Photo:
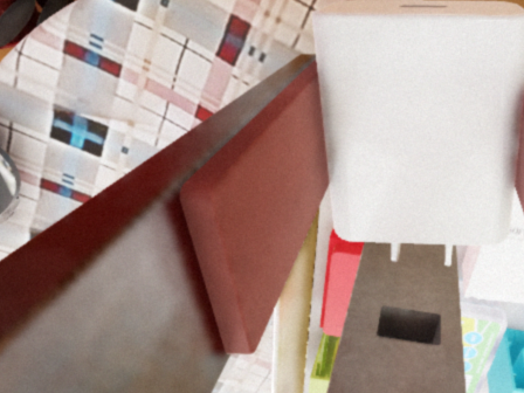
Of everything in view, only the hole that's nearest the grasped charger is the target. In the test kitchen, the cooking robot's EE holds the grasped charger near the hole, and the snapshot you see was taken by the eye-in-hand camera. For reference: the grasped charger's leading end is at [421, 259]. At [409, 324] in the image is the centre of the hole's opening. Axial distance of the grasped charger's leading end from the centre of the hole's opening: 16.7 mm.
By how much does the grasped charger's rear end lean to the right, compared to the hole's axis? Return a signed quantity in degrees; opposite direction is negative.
-10.4
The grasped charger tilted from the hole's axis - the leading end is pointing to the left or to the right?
Right
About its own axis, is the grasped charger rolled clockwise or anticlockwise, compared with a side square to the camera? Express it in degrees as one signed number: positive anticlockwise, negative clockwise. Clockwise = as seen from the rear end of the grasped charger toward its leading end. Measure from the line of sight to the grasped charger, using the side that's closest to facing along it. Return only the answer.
-4.7
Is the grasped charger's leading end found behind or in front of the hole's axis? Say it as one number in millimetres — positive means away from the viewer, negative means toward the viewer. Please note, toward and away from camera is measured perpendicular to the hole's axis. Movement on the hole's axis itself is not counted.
+4.5
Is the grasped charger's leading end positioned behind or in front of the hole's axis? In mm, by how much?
Behind, 4.5 mm
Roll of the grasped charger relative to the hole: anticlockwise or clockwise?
Clockwise
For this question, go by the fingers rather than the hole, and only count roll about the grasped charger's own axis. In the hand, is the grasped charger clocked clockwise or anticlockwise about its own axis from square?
Clockwise
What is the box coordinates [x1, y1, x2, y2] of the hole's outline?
[376, 305, 440, 345]
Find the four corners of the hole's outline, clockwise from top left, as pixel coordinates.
[381, 305], [440, 314], [440, 345], [376, 335]
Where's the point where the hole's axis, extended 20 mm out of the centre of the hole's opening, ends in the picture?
[424, 264]
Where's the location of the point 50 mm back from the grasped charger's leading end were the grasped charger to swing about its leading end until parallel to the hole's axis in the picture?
[468, 66]
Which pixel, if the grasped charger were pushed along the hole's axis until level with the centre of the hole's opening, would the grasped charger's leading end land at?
[410, 307]
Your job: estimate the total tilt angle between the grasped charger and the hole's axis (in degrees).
10.4°
